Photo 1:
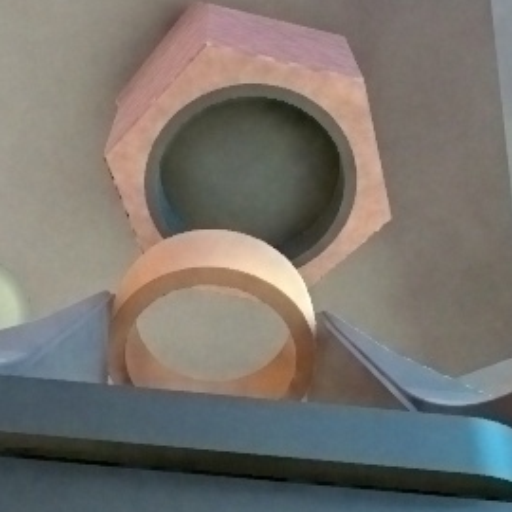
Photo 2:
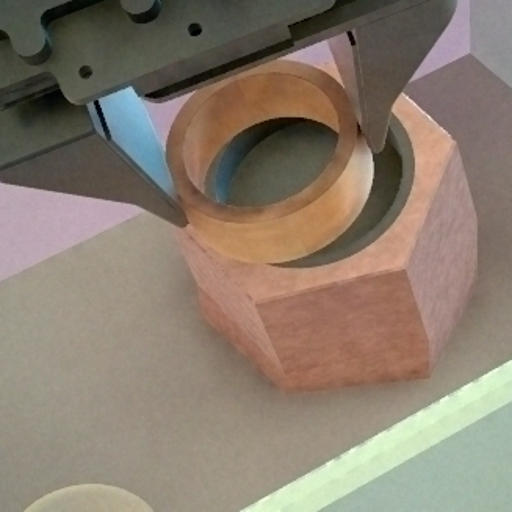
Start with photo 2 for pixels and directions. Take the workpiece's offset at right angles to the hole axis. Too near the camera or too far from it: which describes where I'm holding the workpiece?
Too near the camera.

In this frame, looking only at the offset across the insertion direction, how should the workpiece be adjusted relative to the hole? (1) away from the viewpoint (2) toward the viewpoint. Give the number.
1

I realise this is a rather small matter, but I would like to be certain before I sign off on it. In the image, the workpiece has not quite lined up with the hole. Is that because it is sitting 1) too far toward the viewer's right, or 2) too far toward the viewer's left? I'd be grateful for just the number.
2

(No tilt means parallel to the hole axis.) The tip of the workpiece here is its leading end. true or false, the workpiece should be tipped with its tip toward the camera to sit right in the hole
false

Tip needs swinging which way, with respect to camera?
Away from the camera.

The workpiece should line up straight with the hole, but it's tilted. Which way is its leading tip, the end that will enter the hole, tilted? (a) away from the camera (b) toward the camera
b
